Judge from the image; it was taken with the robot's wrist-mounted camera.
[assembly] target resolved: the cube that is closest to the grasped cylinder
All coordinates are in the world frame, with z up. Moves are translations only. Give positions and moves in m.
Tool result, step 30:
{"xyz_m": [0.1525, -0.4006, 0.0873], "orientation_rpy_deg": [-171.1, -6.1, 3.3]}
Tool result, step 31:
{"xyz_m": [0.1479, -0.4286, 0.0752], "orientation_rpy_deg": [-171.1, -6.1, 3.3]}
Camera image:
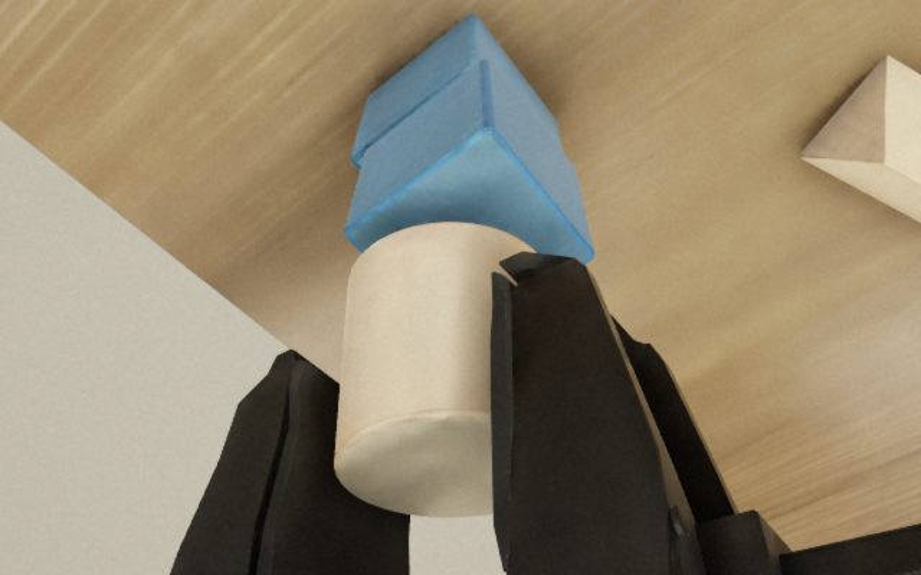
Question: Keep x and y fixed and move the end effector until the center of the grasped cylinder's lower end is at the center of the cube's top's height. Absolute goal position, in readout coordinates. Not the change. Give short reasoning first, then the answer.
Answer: Now at [0.1479, -0.4286, 0.0752]
Move by [0.0000, 0.0000, -0.0077]
x: 0.1479 + 0.0000 = 0.1479
y: -0.4286 + 0.0000 = -0.4286
z: 0.0752 - 0.0077 = 0.0675
Answer: [0.1479, -0.4286, 0.0675]

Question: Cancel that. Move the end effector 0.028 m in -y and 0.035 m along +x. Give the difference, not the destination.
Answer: [0.0350, -0.0280, 0.0000]
